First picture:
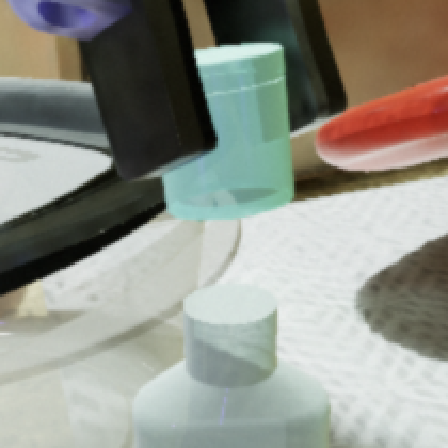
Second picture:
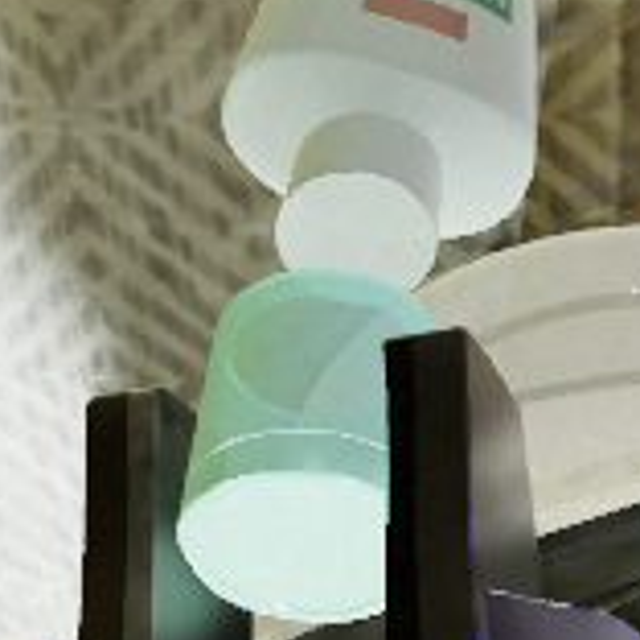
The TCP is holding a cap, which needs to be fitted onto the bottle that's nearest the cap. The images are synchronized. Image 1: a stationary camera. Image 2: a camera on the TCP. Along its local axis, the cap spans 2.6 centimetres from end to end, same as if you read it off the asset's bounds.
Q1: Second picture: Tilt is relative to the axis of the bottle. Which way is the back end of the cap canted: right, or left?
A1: It's canted right.

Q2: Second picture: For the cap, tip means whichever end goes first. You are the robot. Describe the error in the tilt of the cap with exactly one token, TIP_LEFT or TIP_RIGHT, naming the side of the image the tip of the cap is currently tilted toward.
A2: TIP_LEFT

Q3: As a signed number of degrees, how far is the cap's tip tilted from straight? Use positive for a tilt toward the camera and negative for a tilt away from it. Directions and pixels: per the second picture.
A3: +7°

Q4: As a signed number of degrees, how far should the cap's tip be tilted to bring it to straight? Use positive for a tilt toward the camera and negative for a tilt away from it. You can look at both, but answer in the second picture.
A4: -7°

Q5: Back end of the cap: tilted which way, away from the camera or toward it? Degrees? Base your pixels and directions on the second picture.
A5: Away from the camera, 7°
